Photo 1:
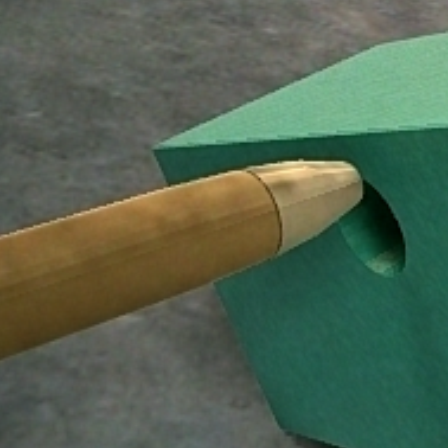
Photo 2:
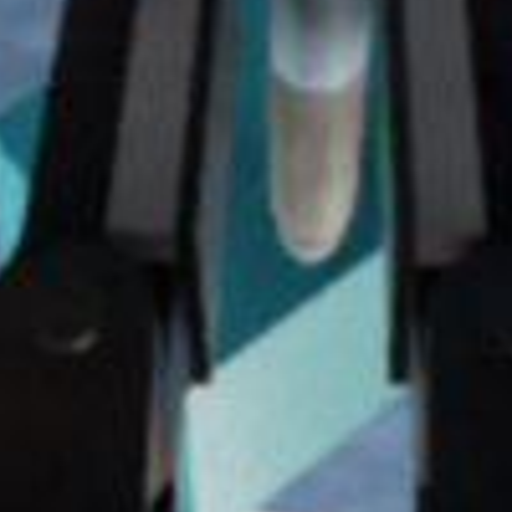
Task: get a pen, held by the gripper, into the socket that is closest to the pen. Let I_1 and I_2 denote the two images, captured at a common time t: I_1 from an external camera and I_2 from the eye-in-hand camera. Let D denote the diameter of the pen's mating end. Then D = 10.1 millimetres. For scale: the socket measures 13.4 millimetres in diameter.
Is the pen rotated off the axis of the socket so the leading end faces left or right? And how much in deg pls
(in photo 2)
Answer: Left, 1 degree

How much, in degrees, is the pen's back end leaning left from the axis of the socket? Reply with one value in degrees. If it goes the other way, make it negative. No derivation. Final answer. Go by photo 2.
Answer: -1

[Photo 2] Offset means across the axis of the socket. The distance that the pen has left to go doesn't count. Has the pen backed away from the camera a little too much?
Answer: No

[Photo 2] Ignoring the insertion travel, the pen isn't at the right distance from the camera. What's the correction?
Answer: Move it farther from the camera.

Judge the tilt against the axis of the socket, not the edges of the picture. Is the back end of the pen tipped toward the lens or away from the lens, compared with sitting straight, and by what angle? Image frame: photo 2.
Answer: Toward the lens, 12°

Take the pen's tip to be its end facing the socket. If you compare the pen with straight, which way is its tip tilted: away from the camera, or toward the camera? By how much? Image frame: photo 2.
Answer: Away from the camera, 12 degrees
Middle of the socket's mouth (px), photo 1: (368, 225)
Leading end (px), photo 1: (351, 182)
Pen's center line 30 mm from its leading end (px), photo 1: (106, 263)
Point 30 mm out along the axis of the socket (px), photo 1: (144, 351)
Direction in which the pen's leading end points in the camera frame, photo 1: [0.65, -0.31, 0.69]
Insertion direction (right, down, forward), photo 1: [0.70, -0.46, 0.55]
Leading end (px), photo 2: (310, 245)
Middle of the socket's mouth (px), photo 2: (310, 198)
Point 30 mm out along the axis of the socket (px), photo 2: (313, 55)
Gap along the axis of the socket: 0.0031 m
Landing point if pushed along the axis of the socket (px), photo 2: (309, 259)
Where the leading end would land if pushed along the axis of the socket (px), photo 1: (373, 171)

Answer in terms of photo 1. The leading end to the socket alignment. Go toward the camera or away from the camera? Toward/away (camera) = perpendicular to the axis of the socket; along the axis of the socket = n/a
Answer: Away

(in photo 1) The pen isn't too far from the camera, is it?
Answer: No, it isn't.
